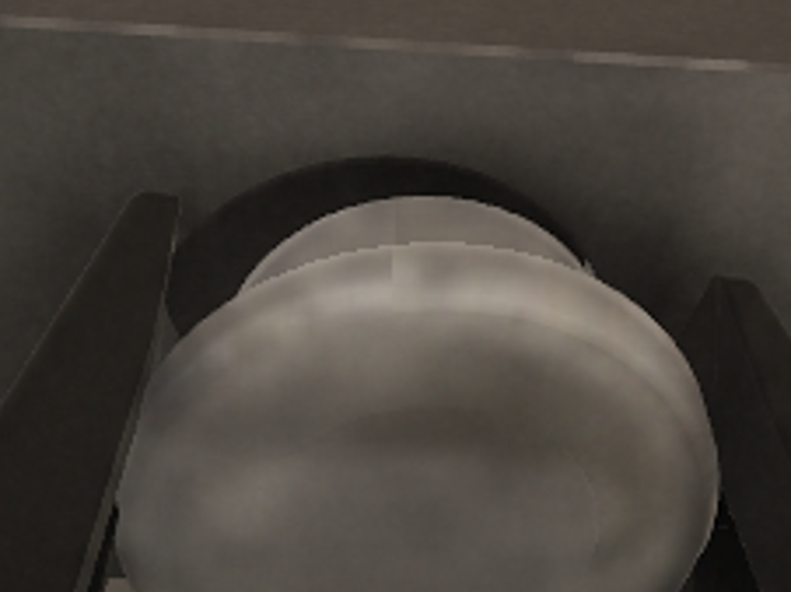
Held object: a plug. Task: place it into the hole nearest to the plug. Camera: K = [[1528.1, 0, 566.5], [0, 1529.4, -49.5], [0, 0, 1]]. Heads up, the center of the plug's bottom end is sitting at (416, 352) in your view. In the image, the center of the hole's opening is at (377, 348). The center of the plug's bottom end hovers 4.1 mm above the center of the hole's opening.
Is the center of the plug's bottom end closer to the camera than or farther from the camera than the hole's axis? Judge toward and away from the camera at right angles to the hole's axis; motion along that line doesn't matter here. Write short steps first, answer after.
Leading end at (416, 352), hole at (377, 348)
Gap along the axis ≈ 4.1 mm
Pushed straight in, it lands at (415, 318)
Its miss has a component of 27.7 px closer to the camera
Scale that way ≈ 9.72 px/mm
Offset = 27.7 / 9.72 = 2.8 mm
Answer: closer
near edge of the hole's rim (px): (369, 156)
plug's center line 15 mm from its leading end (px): (422, 499)
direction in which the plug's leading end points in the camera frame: [-0.11, -0.45, 0.88]
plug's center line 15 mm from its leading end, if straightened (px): (424, 496)
